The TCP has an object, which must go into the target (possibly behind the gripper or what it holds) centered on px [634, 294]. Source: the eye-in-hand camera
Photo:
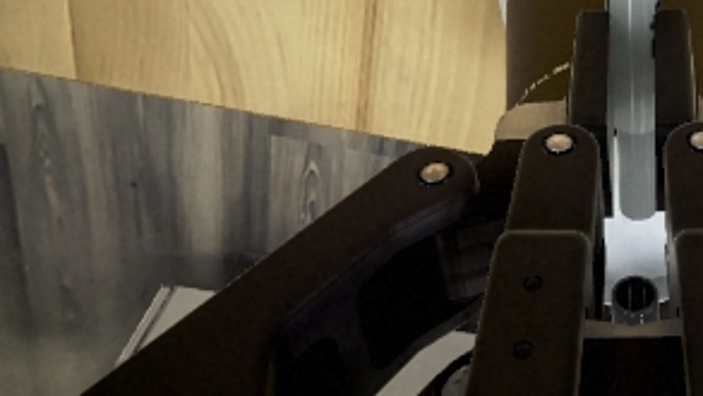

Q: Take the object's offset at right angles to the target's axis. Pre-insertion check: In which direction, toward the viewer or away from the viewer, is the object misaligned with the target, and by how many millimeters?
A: Toward the viewer, 4.3 mm

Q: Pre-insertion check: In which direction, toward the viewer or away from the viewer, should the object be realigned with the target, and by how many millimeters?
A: Away from the viewer, 4.3 mm

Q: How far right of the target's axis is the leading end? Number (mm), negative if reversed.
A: 1.8

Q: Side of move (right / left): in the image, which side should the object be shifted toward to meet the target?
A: Left

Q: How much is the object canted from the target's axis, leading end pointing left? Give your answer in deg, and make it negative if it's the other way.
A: 1

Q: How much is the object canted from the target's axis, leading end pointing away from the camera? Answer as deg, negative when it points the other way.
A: 0
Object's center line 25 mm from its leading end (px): (636, 121)
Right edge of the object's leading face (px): (657, 205)
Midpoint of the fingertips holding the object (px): (634, 50)
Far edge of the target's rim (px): (634, 277)
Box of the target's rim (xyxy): [614, 278, 654, 311]
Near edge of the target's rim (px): (635, 311)
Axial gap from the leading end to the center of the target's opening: 35.2 mm
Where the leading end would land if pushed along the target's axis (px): (642, 307)
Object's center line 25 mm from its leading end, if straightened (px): (635, 121)
